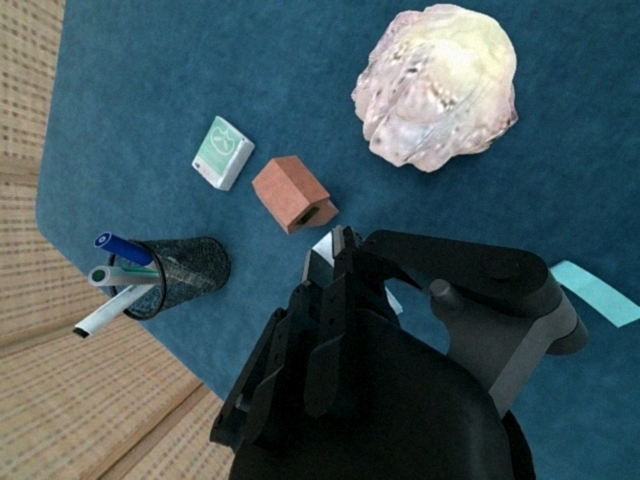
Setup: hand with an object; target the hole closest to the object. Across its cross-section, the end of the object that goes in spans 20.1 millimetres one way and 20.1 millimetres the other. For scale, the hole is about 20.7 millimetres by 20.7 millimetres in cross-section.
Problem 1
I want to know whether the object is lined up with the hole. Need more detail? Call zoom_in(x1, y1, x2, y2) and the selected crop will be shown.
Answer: zoom_in(260, 160, 360, 260)
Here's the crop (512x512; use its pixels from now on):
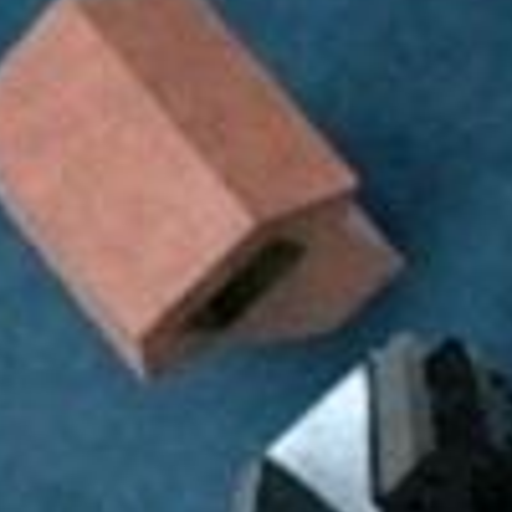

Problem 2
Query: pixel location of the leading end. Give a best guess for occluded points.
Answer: [331, 389]

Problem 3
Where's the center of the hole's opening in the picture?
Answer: [247, 287]

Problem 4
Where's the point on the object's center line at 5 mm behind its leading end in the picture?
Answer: [353, 415]

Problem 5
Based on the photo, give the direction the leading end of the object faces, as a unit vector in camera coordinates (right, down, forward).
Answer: [-0.63, -0.77, 0.13]

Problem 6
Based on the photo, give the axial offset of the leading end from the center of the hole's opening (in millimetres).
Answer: 22 mm

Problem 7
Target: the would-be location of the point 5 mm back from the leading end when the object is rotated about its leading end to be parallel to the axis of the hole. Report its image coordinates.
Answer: [353, 415]

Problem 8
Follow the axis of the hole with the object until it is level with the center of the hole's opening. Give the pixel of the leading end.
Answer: [238, 276]

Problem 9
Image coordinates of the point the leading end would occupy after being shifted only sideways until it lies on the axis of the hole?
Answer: [336, 395]

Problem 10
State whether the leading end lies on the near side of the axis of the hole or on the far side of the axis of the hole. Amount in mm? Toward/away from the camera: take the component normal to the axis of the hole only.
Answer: Unclear from this view: somewhere between 18 mm to the near side and 4 mm to the near side. I'd look again from closer, or from another side.

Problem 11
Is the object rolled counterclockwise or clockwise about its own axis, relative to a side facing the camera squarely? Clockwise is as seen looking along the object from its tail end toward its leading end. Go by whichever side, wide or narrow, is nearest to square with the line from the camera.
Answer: counterclockwise
